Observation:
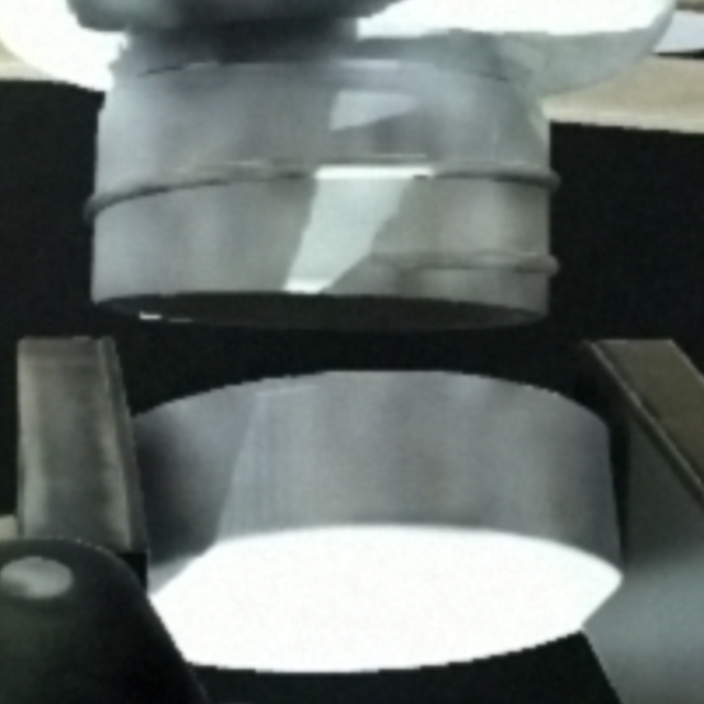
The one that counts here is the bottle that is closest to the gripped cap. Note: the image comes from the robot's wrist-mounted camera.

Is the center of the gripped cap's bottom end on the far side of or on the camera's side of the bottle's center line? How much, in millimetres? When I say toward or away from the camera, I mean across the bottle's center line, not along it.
Hard to tell from this view: somewhere between 11.0 mm to the camera's side and 3.0 mm to the far side. I'd look again from closer, or from another side.
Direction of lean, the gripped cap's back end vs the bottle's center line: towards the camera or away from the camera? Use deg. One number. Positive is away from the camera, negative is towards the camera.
-18
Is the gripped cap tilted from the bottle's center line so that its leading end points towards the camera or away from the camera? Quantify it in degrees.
18 deg away
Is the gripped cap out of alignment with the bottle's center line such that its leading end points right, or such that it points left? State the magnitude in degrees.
5 deg left
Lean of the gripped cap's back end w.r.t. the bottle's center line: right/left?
right
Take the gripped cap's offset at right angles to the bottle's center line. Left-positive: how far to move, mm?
2.3 mm
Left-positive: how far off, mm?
-2.3 mm
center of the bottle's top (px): [316, 312]
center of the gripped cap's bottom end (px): [343, 463]
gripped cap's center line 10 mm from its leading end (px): [353, 591]
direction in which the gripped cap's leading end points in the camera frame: [0.00, -0.90, 0.44]
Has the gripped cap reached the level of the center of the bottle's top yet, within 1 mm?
no
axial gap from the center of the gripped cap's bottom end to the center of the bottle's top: 11.6 mm
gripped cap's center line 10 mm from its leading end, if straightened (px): [340, 596]
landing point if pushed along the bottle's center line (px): [346, 313]
